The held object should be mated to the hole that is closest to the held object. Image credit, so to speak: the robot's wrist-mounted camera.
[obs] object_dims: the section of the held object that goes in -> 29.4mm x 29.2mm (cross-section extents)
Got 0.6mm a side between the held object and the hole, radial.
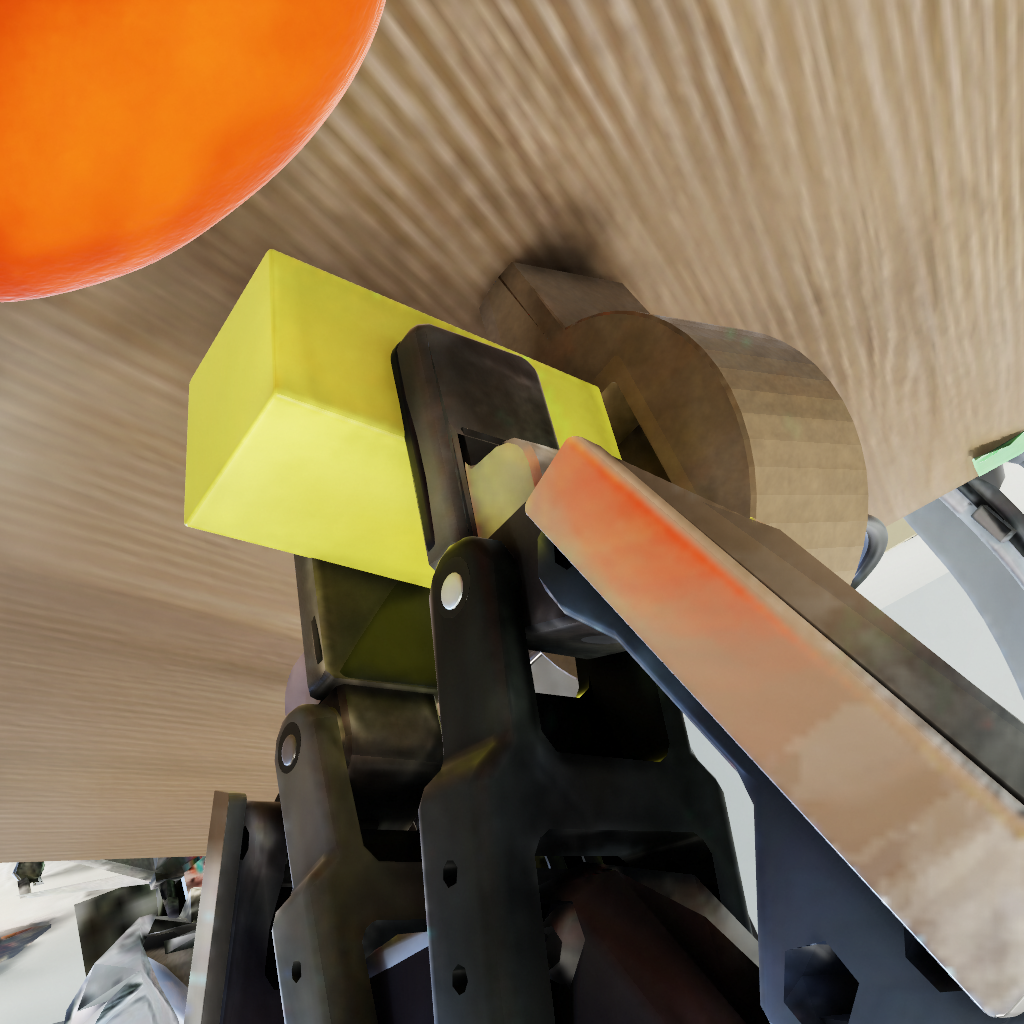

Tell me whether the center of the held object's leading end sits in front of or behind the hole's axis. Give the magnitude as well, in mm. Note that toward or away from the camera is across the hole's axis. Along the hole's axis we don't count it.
0.6 mm in front
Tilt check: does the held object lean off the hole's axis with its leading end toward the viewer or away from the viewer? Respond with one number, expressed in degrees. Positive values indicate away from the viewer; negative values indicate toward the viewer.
-5
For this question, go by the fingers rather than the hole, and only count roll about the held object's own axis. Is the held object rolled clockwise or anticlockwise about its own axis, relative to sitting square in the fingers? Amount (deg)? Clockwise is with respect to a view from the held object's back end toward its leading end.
1° anticlockwise
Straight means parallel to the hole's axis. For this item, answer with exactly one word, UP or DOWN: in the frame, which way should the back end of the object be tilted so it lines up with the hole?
DOWN
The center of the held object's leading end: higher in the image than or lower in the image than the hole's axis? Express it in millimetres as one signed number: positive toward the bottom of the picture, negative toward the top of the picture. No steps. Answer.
-0.2
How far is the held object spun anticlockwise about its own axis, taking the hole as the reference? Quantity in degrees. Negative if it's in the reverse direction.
1
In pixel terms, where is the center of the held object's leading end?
(564, 500)
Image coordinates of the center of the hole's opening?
(599, 501)
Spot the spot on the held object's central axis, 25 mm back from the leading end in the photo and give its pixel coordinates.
(440, 459)
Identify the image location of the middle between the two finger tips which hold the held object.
(408, 428)
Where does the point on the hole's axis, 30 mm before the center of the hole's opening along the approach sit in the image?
(461, 501)
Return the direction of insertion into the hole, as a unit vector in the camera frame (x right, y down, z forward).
[0.78, -0.01, 0.63]
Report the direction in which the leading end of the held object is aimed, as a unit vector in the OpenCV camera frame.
[0.80, 0.25, 0.54]
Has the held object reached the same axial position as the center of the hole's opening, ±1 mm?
No
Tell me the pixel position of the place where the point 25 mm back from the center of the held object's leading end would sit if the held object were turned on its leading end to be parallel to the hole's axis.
(443, 500)
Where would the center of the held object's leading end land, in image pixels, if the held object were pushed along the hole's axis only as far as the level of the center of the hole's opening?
(602, 499)
